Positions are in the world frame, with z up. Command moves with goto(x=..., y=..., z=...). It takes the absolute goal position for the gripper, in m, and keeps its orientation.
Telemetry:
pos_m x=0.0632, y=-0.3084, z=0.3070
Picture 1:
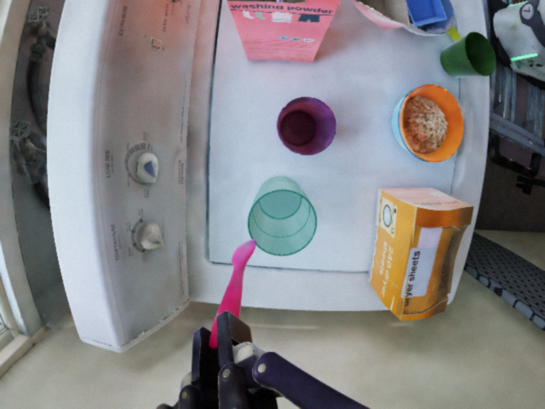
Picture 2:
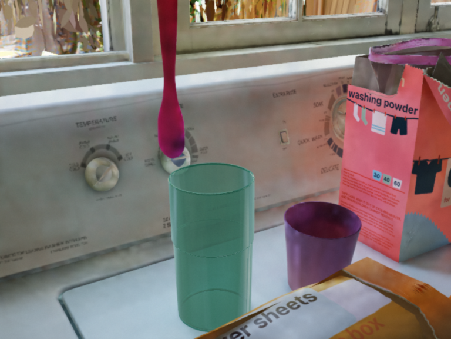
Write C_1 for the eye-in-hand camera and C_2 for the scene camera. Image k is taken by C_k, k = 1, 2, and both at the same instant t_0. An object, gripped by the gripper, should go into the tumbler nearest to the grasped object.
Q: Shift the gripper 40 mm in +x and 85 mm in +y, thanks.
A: goto(x=0.1032, y=-0.2234, z=0.3070)
